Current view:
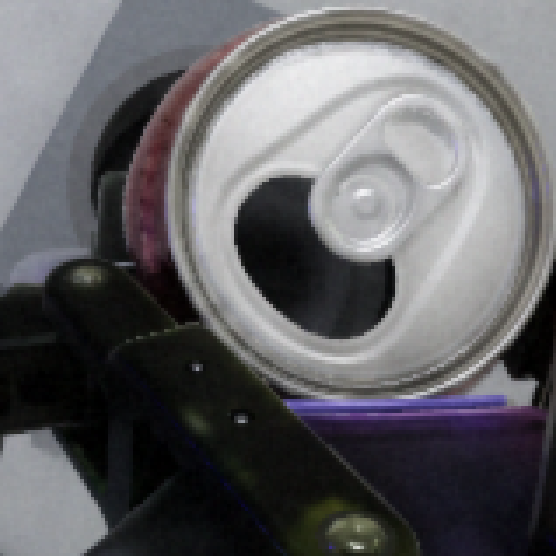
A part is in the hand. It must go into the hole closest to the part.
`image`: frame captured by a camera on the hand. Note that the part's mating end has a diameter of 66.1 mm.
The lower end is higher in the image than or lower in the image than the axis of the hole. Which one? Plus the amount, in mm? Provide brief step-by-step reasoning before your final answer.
Lower end at x=260, y=274, hole at x=214, y=184
Gap along the axis ≈ 3.2 mm
Pushed straight in, it lands at x=258, y=275
Its miss has a component of 91.5 px toward the bottom of the picture
Scale that way ≈ 3.68 px/mm
Offset = 91.5 / 3.68 = 24.9 mm
Answer: Lower, 24.9 mm
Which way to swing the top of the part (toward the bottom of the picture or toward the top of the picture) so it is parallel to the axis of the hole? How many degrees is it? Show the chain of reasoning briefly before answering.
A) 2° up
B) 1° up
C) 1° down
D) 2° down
Lower end at x=260, y=274
50 mm back along its center line: x=290, y=255
If it were straight, that would be at x=305, y=247
The difference has a component of 7.4 px toward the bottom of the picture
At about 4.74 px/mm, that's 7.4 / 4.74 = 1.6 mm
Its top leans asin(1.6 / 50) = 2° that way, so its lower end points toward the top of the picture
Answer: A
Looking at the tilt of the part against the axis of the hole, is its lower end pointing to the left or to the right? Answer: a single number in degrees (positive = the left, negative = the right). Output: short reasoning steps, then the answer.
Lower end at x=260, y=274
50 mm back along its center line: x=290, y=255
If it were straight, that would be at x=305, y=247
The difference has a component of 15.0 px to the left
At about 4.62 px/mm, that's 15.0 / 4.62 = 3.2 mm
Its top leans asin(3.2 / 50) = 4° that way, so its lower end points to the right
Answer: -4
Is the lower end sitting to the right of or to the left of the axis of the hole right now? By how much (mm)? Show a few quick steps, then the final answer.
Lower end at x=260, y=274, hole at x=214, y=184
Gap along the axis ≈ 3.2 mm
Pushed straight in, it lands at x=258, y=275
Its miss has a component of 41.4 px to the right
Scale that way ≈ 3.67 px/mm
Offset = 41.4 / 3.67 = 11.3 mm
Answer: Right, 11.3 mm
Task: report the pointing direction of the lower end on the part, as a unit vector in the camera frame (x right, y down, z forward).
[0.04, 0.20, 0.98]
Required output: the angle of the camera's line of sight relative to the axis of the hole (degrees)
14°
